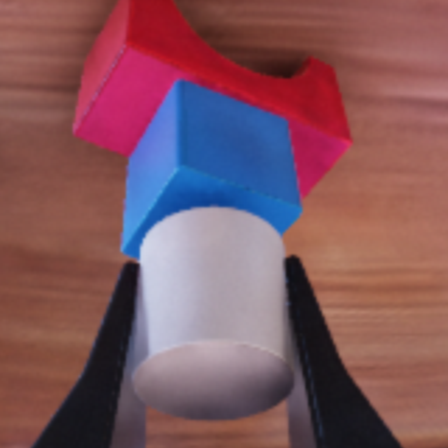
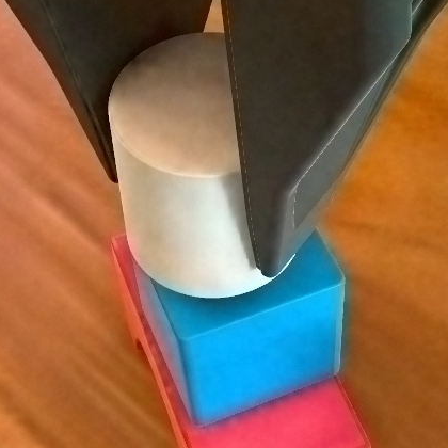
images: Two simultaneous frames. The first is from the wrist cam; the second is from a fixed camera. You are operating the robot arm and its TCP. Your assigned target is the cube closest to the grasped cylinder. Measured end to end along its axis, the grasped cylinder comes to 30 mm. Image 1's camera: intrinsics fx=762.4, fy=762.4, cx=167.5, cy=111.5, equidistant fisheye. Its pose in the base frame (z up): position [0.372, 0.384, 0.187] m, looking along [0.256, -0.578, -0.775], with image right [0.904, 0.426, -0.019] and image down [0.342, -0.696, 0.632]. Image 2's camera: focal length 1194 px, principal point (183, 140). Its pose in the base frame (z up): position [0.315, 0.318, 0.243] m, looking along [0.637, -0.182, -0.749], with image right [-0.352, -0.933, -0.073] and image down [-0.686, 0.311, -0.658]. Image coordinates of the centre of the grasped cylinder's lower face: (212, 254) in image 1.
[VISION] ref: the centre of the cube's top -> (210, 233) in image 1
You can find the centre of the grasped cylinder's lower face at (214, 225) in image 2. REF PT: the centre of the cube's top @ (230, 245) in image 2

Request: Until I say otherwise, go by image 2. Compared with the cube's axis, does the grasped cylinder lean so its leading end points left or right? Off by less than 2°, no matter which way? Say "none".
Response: none

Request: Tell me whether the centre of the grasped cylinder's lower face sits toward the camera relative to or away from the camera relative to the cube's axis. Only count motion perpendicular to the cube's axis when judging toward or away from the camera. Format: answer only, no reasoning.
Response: toward

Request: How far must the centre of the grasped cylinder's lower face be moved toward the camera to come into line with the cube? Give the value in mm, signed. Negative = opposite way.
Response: -2
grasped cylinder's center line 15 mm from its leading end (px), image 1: (213, 316)
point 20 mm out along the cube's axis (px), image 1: (212, 310)
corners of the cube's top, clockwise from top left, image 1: (178, 164), (306, 209), (236, 290), (118, 254)
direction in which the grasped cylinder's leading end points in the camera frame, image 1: [0.03, -0.64, 0.77]
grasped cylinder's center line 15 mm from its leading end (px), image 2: (210, 166)
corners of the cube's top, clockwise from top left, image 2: (120, 211), (277, 158), (348, 281), (178, 343)
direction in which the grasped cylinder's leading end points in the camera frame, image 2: [0.06, 0.66, 0.75]
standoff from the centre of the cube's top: 9 mm
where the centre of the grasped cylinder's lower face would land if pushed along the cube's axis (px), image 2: (217, 256)
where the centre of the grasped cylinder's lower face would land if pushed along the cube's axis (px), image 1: (211, 222)
